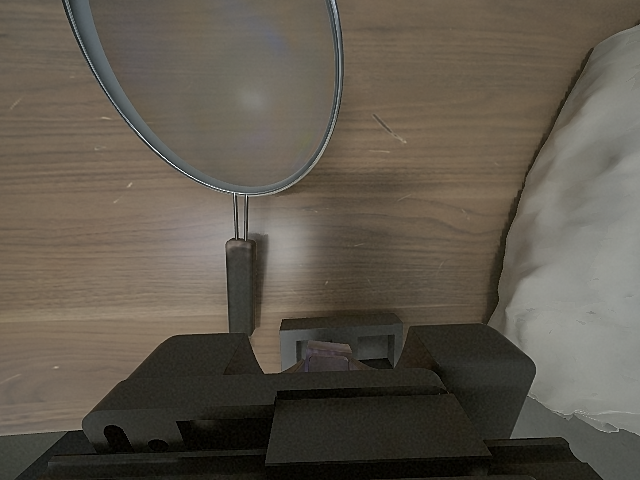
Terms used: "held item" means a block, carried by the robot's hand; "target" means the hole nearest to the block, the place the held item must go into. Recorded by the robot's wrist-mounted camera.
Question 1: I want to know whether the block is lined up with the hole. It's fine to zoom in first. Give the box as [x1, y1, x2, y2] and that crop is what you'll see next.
[240, 290, 370, 420]
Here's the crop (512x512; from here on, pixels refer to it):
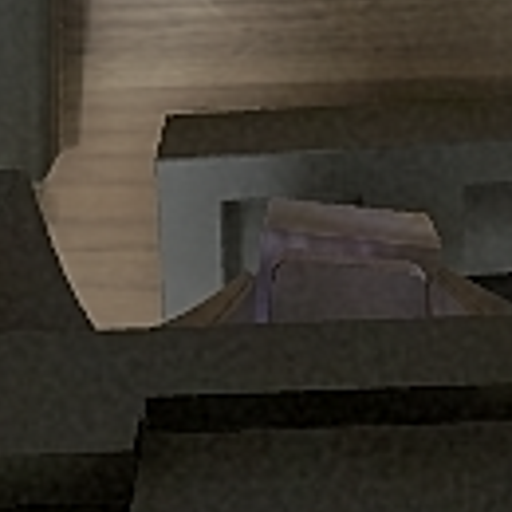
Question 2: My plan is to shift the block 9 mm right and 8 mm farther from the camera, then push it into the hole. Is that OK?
Not yet. That move goes the wrong way. Swing the block's tail end 3° right and 19° farther from the camera, pivoting on its leading end. Turn it 7° counterclockwise, as seen from its tail end. Shift the block 9 mm left and 8 mm farther from the camera. Then guide it straight in.
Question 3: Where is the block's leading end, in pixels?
[342, 293]
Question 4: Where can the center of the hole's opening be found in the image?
[298, 265]
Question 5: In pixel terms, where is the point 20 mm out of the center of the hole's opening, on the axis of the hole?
[302, 339]
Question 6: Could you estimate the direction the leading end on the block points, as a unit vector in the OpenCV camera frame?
[0.01, 0.22, 0.98]
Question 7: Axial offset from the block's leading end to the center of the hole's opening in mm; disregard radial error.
20 mm
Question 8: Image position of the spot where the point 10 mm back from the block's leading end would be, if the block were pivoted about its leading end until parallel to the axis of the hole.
[347, 335]
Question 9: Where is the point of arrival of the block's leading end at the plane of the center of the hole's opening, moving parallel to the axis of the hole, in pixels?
[332, 226]
